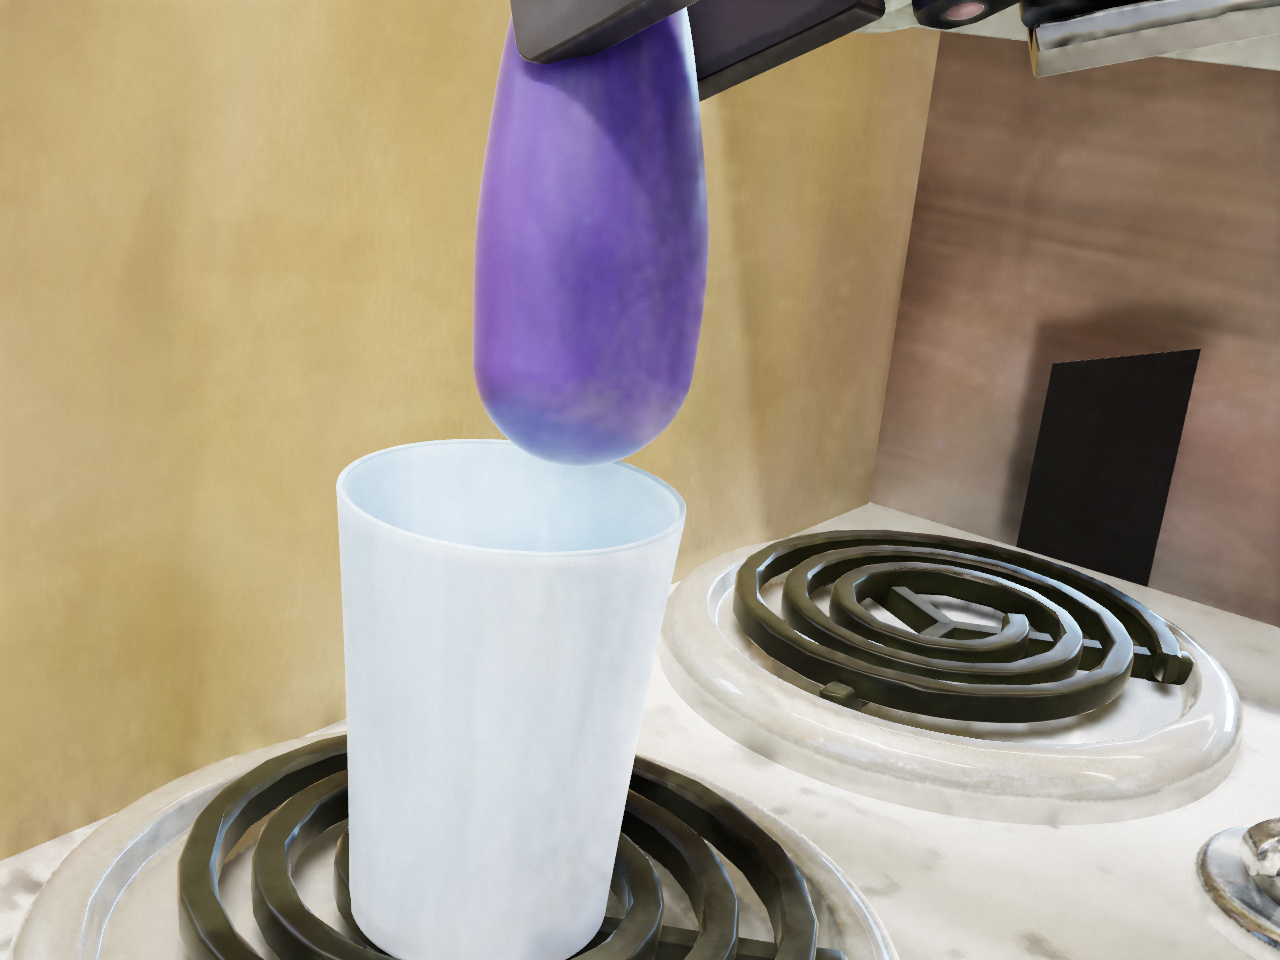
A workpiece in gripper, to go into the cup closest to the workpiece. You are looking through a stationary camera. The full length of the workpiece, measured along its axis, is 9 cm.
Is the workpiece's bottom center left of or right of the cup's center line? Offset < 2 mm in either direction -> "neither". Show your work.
Bottom at (577, 466), cup at (514, 491)
Gap along the axis ≈ 5.0 mm
Pushed straight in, it lands at (574, 501)
Its miss has a component of 60.9 px right
Scale that way ≈ 7.23 px/mm
Offset = 60.9 / 7.23 = 8.4 mm
Answer: Right

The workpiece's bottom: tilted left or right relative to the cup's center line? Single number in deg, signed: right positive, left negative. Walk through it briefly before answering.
Bottom at (577, 466)
50 mm back along its center line: (591, 94)
If it were straight, that would be at (614, 94)
The difference has a component of 21.4 px left
At about 7.67 px/mm, that's 21.4 / 7.67 = 2.8 mm
Its rear end leans asin(2.8 / 50) = 3° that way, so its bottom points right
Answer: +3

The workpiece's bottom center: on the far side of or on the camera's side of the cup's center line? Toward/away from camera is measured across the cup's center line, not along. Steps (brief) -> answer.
Bottom at (577, 466), cup at (514, 491)
Gap along the axis ≈ 5.0 mm
Pushed straight in, it lands at (574, 501)
Its miss has a component of 4.6 px towards the camera
Scale that way ≈ 2.31 px/mm
Offset = 4.6 / 2.31 = 2.0 mm
Answer: Camera's side

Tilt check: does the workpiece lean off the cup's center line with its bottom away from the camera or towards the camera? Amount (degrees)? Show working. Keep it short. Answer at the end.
If it were straight, the workpiece would be seen about 73° from end-on
It's seen about 84° from end-on
Its rear end leans 84 - 73 = 11° away from the camera, so its bottom points towards the camera
Answer: Towards, 11°
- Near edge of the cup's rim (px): (505, 549)
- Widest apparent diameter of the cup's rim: 335 px
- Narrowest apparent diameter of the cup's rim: 106 px
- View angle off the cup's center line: 71°
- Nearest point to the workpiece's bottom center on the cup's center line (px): (516, 456)
